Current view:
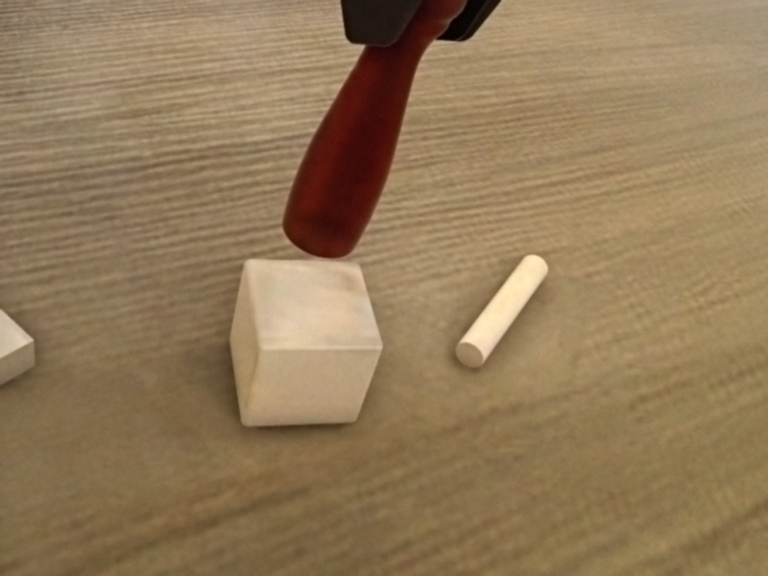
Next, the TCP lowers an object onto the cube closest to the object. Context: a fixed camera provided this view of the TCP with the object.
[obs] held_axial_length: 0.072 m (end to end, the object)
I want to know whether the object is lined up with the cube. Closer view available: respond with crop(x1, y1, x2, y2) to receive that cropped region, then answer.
crop(170, 10, 590, 430)
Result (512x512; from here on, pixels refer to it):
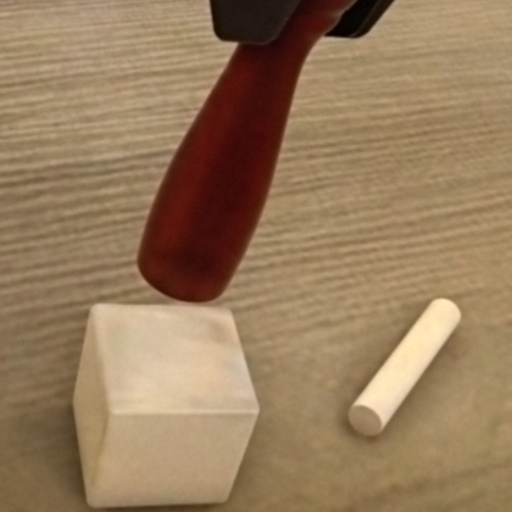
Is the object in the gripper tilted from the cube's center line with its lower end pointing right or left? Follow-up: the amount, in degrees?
left, 6°
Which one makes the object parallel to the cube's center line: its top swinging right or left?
left
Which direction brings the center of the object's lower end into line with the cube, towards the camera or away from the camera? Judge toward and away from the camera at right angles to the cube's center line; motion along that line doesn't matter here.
towards
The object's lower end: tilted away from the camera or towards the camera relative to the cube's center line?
towards
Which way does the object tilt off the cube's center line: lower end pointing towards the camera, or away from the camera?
towards
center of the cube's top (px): (174, 353)
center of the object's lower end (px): (181, 273)
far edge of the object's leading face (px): (187, 246)
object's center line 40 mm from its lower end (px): (252, 92)
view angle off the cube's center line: 46°
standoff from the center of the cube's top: 18 mm
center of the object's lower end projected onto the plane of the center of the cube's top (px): (164, 340)
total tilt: 7°
